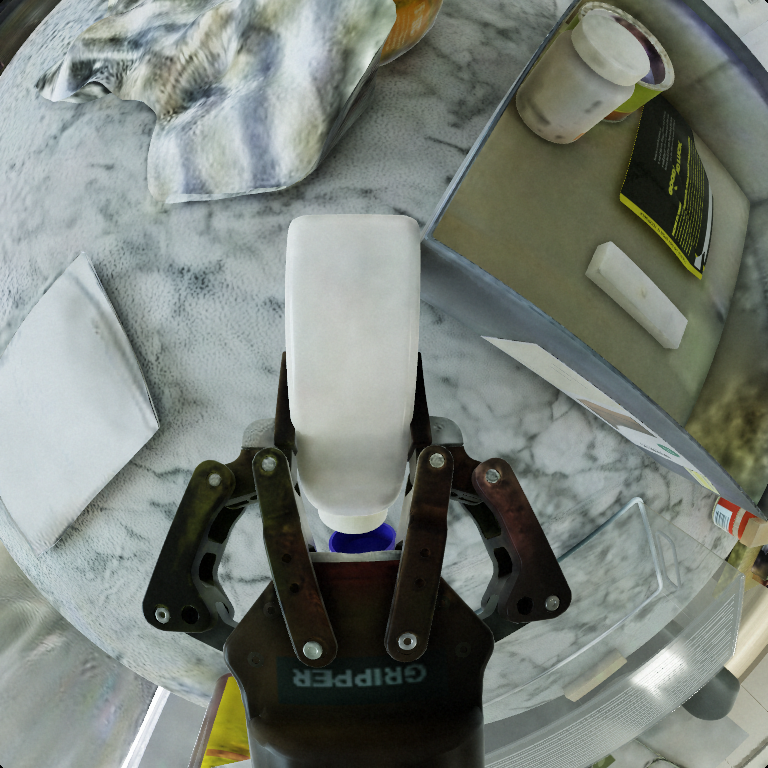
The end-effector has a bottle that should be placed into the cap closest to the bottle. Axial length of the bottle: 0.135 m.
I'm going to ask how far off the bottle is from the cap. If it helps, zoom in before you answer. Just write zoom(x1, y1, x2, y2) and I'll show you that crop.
zoom(70, 210, 540, 680)
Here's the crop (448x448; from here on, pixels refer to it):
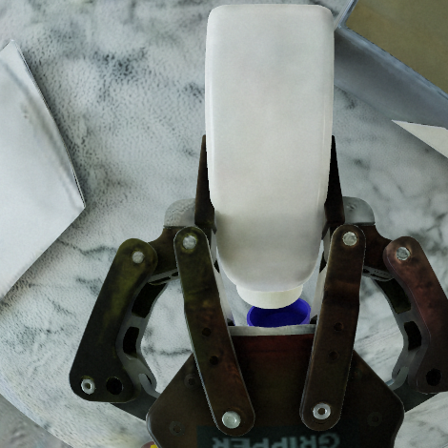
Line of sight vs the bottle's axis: 47°
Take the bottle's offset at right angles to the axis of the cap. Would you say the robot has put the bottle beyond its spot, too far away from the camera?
No
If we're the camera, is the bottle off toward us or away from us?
toward us
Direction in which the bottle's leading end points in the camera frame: [-0.04, 0.91, 0.41]
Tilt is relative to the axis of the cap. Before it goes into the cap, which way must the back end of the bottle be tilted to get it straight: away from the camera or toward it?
The back end must be tilted 13° away from the camera.
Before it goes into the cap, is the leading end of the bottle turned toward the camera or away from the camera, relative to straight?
away
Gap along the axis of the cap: 31.0 mm
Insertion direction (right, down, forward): [0.14, 0.97, 0.22]
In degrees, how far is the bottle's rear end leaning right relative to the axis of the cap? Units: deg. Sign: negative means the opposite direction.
+8
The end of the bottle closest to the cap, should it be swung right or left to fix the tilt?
It should be swung right.
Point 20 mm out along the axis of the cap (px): (272, 286)
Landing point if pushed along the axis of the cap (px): (279, 330)
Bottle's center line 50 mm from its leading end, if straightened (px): (252, 196)
